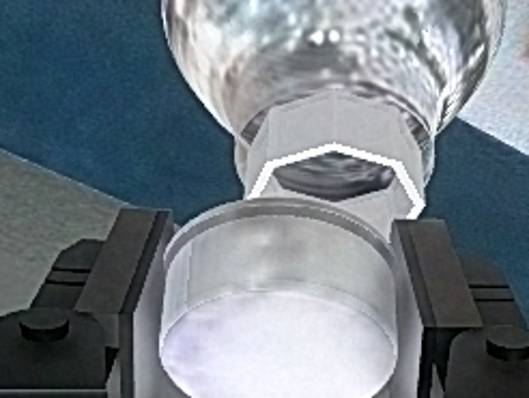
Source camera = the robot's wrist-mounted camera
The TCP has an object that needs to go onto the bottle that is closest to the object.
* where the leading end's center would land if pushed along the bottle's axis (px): (284,191)

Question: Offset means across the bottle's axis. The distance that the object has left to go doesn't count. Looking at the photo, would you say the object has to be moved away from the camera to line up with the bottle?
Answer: Yes

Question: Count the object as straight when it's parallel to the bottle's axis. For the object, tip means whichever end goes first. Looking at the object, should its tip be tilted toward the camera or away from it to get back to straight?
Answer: toward

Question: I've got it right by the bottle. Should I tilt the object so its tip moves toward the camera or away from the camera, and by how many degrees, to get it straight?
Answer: Tip toward the camera, 2°
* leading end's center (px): (280,276)

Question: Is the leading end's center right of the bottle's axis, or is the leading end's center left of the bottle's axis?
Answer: left

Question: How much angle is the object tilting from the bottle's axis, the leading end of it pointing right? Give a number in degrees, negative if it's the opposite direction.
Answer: 0
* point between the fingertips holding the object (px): (278,298)
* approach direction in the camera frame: [0.04, -0.66, 0.75]
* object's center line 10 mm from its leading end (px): (278,337)
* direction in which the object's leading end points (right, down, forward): [0.03, -0.64, 0.77]
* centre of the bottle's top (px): (334,206)
